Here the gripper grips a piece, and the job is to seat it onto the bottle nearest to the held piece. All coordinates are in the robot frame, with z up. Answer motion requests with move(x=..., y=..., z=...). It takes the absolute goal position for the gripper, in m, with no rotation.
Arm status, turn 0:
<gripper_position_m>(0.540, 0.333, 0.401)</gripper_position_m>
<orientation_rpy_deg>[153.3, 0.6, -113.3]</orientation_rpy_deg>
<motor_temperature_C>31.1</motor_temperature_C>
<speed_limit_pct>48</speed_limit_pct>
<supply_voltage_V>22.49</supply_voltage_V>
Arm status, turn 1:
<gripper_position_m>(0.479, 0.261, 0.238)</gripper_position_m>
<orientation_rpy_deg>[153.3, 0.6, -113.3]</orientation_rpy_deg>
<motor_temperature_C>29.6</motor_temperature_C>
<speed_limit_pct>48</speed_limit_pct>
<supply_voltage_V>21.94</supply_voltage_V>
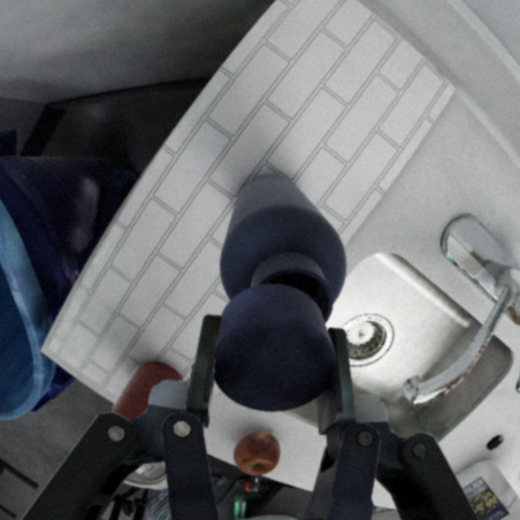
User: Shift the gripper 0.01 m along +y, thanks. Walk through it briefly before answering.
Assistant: Now at (0.479, 0.261, 0.238)
Move by (0.000, 0.010, 0.000)
x: 0.479 + 0.000 = 0.479
y: 0.261 + 0.010 = 0.271
z: 0.238 + 0.000 = 0.238
=> move(x=0.479, y=0.271, z=0.238)

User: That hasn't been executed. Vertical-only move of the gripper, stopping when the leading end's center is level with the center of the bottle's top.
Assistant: move(x=0.479, y=0.261, z=0.225)

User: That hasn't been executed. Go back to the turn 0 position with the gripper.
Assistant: move(x=0.540, y=0.333, z=0.401)
